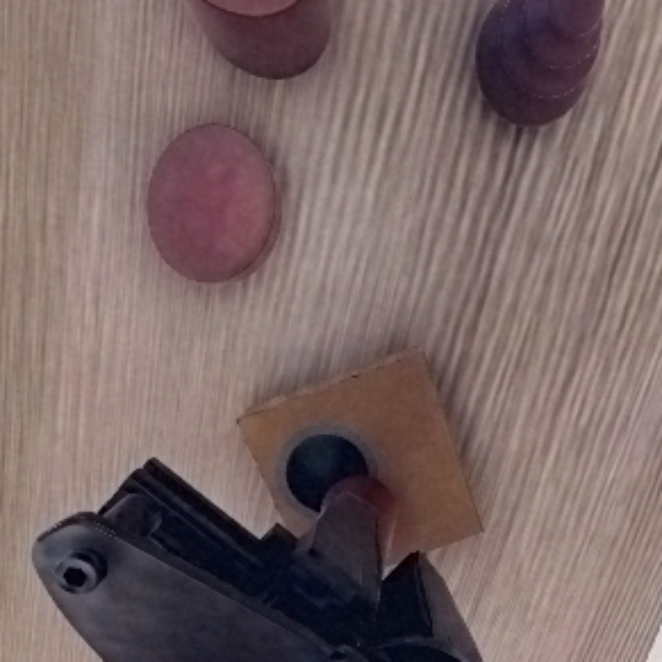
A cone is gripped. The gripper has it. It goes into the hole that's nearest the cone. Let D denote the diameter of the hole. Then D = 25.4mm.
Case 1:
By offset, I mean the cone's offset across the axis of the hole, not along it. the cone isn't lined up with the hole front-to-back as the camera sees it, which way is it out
back, away from the camera
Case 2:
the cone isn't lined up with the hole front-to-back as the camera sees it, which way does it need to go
forward, toward the camera
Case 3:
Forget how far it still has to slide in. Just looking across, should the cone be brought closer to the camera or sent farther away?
closer
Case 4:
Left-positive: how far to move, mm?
11.0 mm
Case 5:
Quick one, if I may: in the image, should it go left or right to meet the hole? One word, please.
left
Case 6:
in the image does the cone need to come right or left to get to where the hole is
left
